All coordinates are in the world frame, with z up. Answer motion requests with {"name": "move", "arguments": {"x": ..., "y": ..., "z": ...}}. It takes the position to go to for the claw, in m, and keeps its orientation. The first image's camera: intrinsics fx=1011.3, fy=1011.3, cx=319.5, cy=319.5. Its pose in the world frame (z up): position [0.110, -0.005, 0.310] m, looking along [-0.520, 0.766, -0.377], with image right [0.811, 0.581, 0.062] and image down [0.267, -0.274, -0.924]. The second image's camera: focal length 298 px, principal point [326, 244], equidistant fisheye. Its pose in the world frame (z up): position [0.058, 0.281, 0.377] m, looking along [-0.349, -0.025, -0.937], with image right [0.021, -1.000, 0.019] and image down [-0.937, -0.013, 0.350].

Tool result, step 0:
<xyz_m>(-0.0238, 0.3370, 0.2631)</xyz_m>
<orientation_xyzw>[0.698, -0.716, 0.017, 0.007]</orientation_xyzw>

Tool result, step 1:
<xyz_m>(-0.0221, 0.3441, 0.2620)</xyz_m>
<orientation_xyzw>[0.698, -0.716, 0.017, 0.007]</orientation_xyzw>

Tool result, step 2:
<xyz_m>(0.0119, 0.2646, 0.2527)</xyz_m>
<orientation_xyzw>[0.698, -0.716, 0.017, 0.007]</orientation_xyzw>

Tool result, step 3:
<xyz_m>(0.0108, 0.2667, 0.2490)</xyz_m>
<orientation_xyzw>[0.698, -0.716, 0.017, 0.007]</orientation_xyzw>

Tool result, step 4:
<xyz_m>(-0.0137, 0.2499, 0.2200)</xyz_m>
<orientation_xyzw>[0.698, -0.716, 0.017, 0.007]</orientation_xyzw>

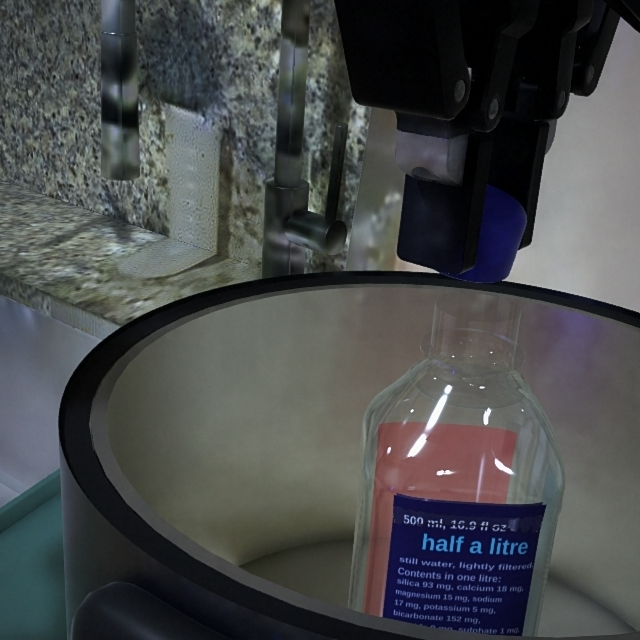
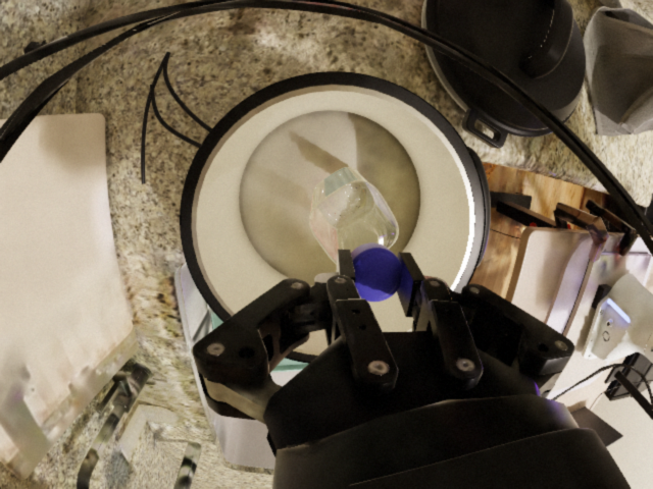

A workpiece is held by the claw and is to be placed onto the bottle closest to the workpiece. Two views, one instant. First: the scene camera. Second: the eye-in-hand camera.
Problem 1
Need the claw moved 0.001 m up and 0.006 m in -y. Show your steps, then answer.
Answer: Now at (-0.0137, 0.2499, 0.2200)
Move by (0.0000, -0.0060, 0.0010)
x: -0.0137 + 0.0000 = -0.0137
y: 0.2499 - 0.0060 = 0.2439
z: 0.2200 + 0.0010 = 0.2210
Final answer: {"name": "move", "arguments": {"x": -0.0137, "y": 0.2439, "z": 0.2210}}

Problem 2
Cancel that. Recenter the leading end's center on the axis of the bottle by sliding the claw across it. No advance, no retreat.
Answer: {"name": "move", "arguments": {"x": -0.0070, "y": 0.2533, "z": 0.2200}}

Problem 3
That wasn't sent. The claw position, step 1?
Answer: (-0.0221, 0.3441, 0.2620)

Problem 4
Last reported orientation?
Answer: [0.698, -0.716, 0.017, 0.007]
